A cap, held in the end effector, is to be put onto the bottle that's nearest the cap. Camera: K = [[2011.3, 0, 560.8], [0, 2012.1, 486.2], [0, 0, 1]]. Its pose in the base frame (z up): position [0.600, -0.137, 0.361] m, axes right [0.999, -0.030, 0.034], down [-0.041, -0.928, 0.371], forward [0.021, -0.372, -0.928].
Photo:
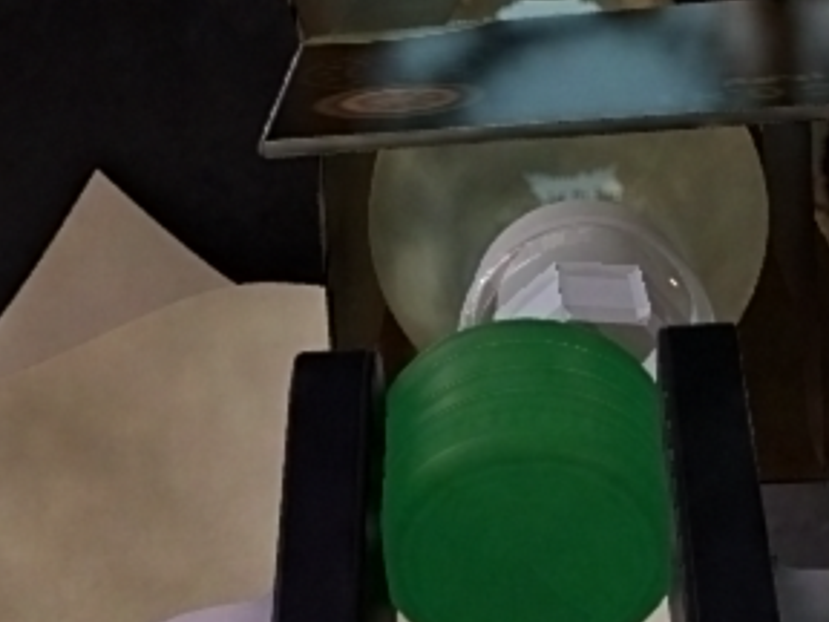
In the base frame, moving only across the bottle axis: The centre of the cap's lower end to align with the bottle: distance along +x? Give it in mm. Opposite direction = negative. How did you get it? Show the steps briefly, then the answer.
Move right ≈ 6.7 mm, along [1.00, 0.06, 0.00]
Move to the far side ≈ 0.2 mm, along [0.06, -1.00, 0.00]
x: 6.7 × 1.0 + 0.2 × 0.06 = 6.7 mm
So: 6.7
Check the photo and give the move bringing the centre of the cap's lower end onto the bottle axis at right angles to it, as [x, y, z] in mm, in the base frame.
[6.7, 0.2, 0.0]
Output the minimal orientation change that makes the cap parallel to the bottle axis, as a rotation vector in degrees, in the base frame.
[-17, 0, 0]
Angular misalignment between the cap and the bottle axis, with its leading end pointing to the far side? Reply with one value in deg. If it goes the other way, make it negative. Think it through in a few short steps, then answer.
Leading end at (523, 427)
10 mm back along its center line: (526, 499)
If it were straight, that would be at (525, 468)
The difference has a component of 32.8 px to the far side
At about 11.18 px/mm, that's 32.8 / 11.18 = 2.9 mm
Its rear end leans asin(2.9 / 10) = 17° that way, so its leading end points to the near side
So: -17
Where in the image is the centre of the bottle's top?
(597, 408)
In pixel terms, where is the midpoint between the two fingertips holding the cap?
(526, 427)
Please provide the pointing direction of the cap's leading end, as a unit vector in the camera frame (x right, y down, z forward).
[-0.04, -0.63, 0.78]
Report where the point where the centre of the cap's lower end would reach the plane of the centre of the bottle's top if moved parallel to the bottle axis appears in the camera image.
(522, 413)
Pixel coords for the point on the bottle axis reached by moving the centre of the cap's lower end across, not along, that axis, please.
(599, 422)
